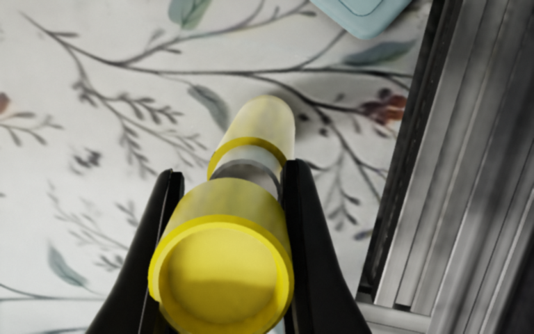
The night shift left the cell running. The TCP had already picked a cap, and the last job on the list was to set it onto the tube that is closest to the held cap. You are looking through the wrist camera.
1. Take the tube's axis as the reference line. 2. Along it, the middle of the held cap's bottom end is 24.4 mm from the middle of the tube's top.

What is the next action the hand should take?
Tilt the cap's tail end 3° to the left, pivoting on its leading end. Then push it straight on.
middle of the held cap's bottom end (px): (229, 235)
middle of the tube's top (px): (243, 196)
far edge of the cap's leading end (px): (213, 286)
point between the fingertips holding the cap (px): (231, 181)
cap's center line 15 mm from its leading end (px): (223, 266)
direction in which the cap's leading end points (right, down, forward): [0.00, -0.27, 0.96]
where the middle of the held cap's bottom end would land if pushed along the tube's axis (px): (241, 196)
